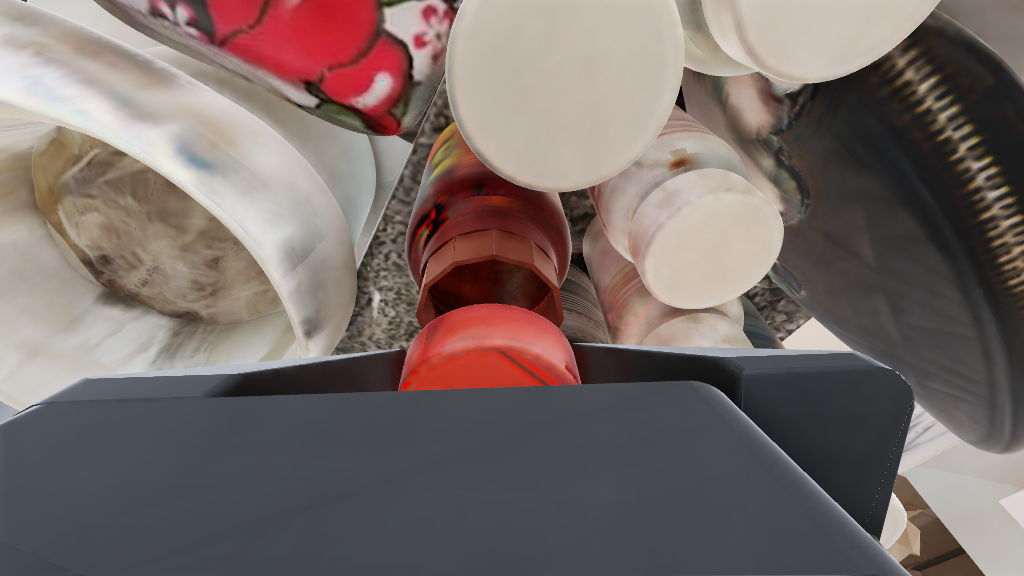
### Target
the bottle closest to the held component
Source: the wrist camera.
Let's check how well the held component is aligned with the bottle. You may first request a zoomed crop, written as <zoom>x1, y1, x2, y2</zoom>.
<zoom>350, 200, 630, 480</zoom>
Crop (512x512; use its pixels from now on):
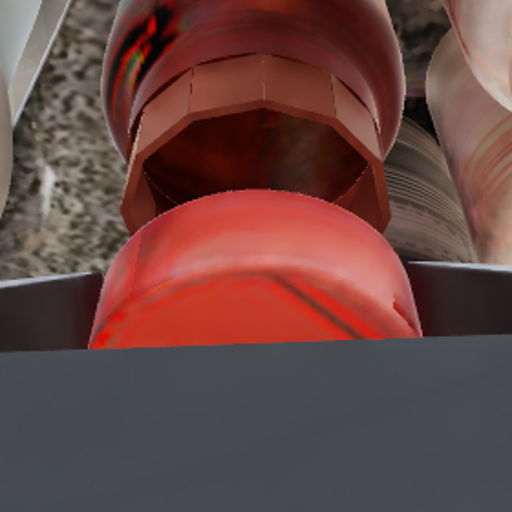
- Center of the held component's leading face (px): (257, 312)
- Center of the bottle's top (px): (257, 214)
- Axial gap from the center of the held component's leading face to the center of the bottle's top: 9.3 mm
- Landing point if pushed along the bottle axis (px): (256, 268)
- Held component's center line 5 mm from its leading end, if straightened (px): (257, 337)
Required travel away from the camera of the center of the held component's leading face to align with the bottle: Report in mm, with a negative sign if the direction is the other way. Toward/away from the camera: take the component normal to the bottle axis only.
-11.5
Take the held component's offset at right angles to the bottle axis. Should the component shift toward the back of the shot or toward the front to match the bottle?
Toward the front
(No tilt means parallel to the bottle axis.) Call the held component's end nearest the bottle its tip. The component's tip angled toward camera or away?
away
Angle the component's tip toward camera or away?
toward
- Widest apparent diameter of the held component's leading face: 310 px
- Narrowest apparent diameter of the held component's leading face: 229 px
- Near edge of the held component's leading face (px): (255, 184)
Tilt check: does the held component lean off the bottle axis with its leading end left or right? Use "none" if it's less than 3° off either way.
none
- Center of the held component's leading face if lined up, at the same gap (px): (258, 256)
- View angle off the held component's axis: 44°
